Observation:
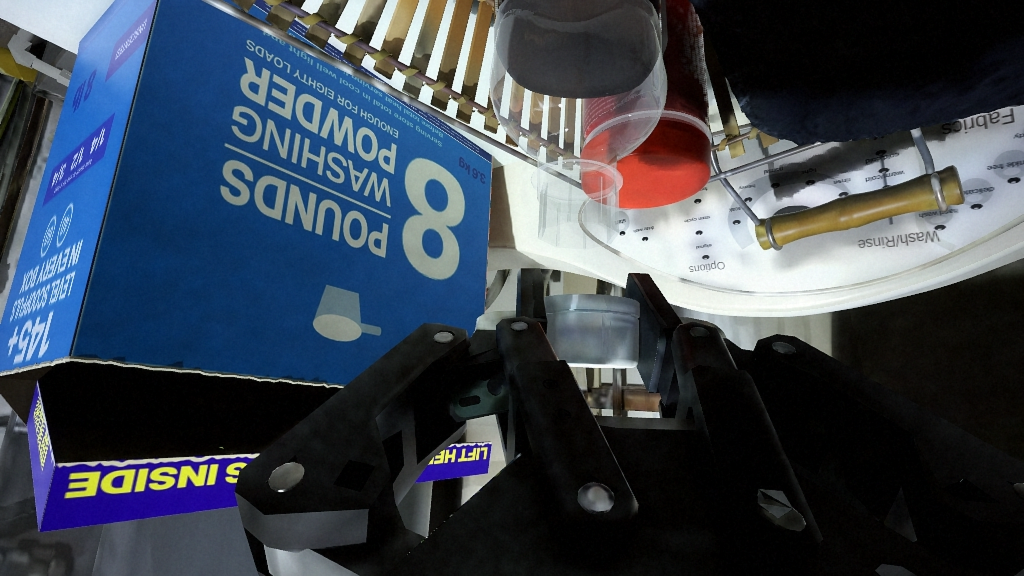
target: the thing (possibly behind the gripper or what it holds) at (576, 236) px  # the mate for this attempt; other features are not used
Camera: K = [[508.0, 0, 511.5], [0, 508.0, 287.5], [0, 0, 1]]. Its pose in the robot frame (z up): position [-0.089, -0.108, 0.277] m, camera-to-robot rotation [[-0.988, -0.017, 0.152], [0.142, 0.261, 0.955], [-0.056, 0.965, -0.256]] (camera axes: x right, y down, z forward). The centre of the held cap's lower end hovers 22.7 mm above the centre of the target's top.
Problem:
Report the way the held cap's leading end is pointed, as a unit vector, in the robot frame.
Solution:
[0.00, -0.08, -1.00]

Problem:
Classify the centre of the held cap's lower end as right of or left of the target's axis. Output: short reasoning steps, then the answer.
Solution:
Leading end at (588, 302), target at (576, 236)
Gap along the axis ≈ 22.7 mm
Pushed straight on, it lands at (589, 233)
Its miss has a component of 12.3 px right
Scale that way ≈ 3.12 px/mm
Offset = 12.3 / 3.12 = 3.9 mm
So: right

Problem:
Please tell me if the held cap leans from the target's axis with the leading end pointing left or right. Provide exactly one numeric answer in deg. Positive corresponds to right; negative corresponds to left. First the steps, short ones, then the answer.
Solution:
Leading end at (588, 302)
10 mm back along its center line: (587, 334)
If it were straight, that would be at (587, 334)
The difference has a component of 0.0 px right
At about 3.32 px/mm, that's 0.0 / 3.32 = 0.0 mm
Its tail end leans asin(0.0 / 10) = 0° that way
So: 0

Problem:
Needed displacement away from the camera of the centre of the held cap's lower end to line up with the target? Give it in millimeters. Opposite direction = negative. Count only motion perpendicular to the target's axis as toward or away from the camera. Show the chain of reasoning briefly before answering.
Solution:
Leading end at (588, 302), target at (576, 236)
Gap along the axis ≈ 22.7 mm
Pushed straight on, it lands at (589, 233)
Its miss has a component of 3.0 px toward the camera
Scale that way ≈ 1.12 px/mm
Offset = 3.0 / 1.12 = 2.7 mm
So: 2.7

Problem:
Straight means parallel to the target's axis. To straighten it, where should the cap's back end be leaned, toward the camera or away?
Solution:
It should be leaned toward the camera.

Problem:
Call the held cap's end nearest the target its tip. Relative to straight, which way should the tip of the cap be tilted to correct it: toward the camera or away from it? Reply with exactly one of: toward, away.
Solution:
away

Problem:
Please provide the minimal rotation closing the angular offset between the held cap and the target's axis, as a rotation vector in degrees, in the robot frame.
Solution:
[4, 0, 0]
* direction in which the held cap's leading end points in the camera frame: [0.05, -0.98, 0.18]
